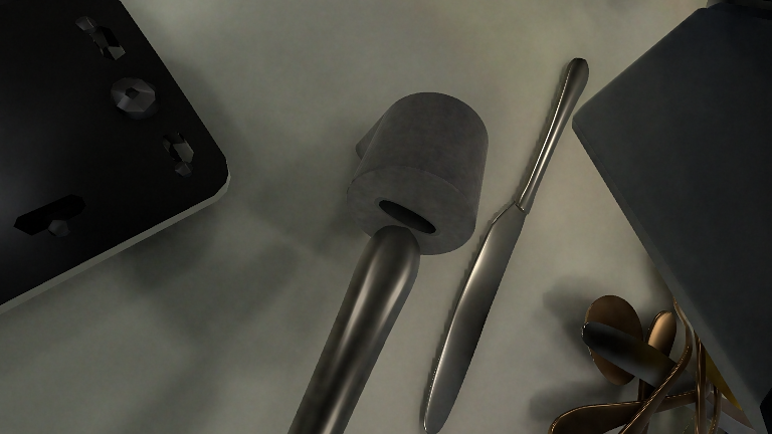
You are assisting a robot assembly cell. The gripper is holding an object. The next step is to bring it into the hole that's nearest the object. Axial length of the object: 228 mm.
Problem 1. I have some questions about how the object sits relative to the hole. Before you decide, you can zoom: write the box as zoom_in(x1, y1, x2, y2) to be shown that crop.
zoom_in(140, 64, 510, 434)
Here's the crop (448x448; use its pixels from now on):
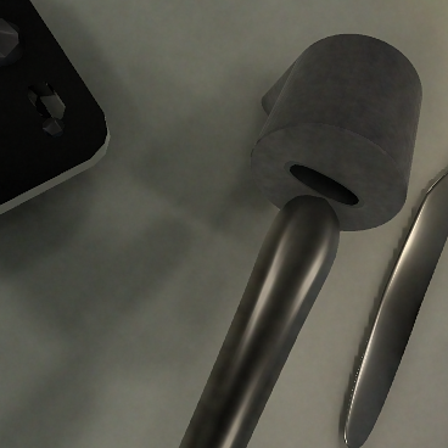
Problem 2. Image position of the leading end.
[320, 201]
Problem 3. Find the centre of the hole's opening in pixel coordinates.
[324, 185]
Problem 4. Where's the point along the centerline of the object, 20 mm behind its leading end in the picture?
[291, 271]
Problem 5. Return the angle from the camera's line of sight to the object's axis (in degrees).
54.8
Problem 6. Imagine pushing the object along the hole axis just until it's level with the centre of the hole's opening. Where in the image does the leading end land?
[323, 192]
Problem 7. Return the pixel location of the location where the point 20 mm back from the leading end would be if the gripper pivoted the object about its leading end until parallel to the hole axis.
[297, 273]
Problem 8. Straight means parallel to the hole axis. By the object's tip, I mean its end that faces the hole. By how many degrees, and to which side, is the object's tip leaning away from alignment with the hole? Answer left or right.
4.3 degrees, right
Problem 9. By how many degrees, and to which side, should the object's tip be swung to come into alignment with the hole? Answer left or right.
4.3 degrees, left
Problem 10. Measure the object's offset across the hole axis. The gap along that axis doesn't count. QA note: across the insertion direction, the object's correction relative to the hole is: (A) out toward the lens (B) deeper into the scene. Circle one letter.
A
